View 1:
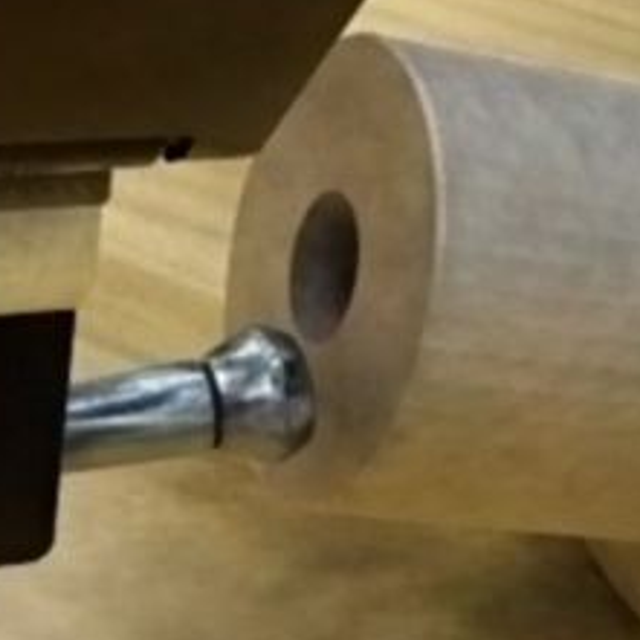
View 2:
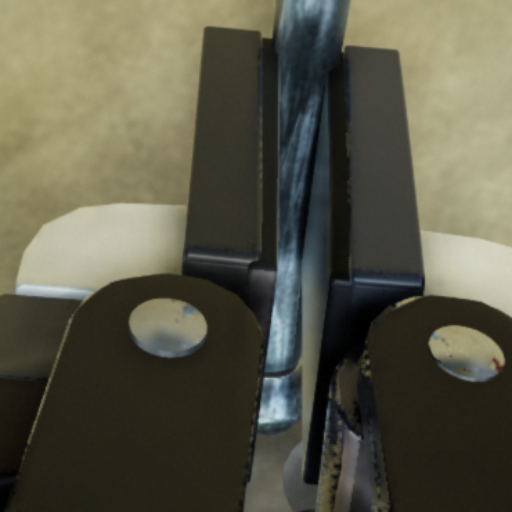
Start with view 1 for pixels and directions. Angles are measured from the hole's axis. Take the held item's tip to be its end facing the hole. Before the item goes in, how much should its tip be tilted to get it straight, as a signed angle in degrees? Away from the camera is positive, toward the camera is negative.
+9°
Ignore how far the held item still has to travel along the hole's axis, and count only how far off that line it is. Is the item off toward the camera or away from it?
toward
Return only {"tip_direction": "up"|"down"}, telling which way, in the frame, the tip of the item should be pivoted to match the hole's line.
{"tip_direction": "down"}
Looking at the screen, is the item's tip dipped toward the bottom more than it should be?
No
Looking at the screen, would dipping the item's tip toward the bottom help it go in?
Yes
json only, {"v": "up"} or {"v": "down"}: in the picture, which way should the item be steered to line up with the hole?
{"v": "up"}
